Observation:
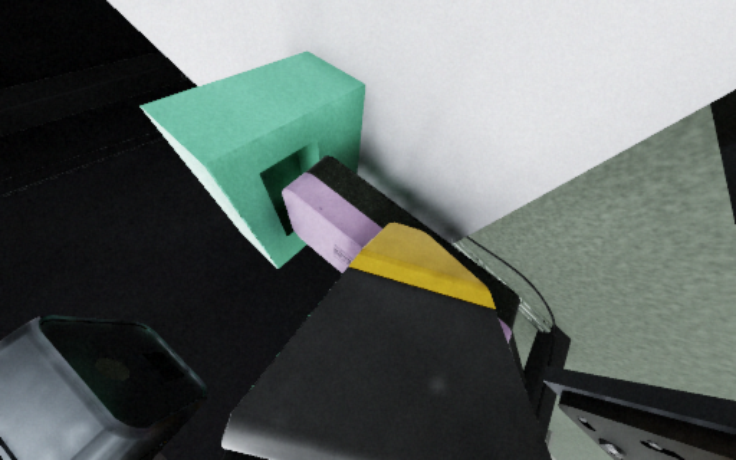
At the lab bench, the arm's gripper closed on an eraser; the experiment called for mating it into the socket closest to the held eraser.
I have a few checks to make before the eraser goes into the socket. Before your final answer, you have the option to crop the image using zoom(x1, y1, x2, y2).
zoom(230, 90, 400, 260)
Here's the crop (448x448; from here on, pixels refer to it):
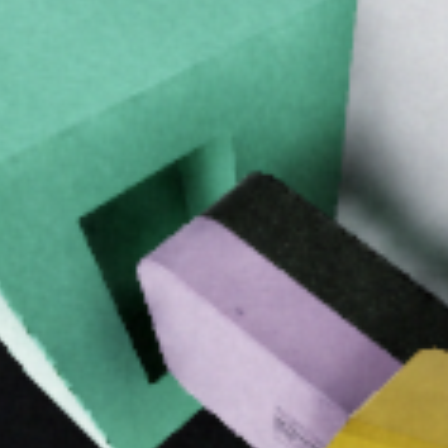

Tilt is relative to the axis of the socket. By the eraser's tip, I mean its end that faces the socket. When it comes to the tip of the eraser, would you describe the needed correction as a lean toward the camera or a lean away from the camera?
Away

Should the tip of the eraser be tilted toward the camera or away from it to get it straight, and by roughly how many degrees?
Away from the camera, 6°
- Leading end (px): [198, 276]
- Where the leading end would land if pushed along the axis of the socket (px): [190, 269]
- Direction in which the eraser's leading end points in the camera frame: [-0.78, -0.61, 0.14]
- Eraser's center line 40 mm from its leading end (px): [351, 397]
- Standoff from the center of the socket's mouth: 2.4 mm
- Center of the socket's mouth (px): [185, 275]
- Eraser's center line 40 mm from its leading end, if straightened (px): [345, 397]
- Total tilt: 6°
